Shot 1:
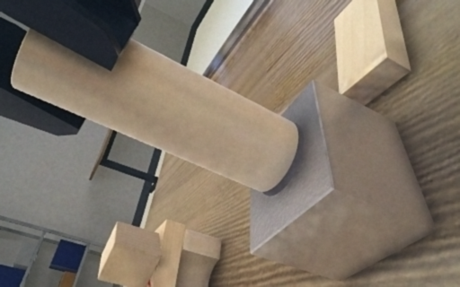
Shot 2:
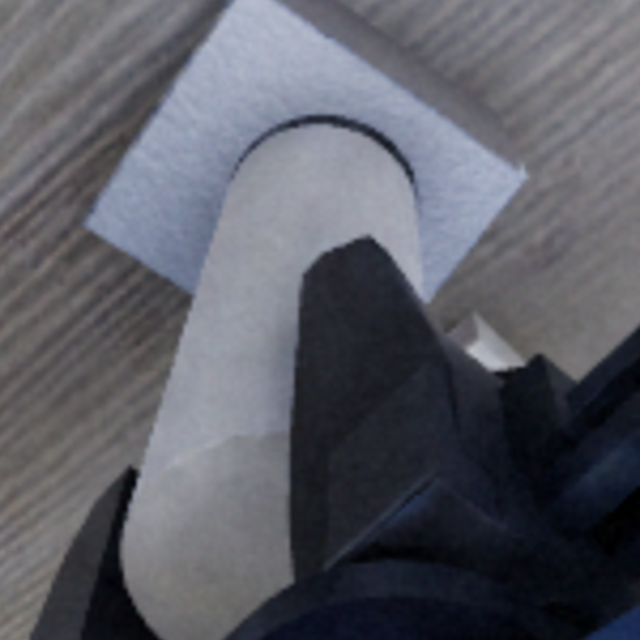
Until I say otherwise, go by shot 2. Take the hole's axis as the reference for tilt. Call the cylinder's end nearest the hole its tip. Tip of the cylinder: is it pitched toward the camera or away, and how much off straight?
Toward, 3°
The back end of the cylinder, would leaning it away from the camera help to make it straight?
No
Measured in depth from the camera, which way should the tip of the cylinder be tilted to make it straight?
Away from the camera
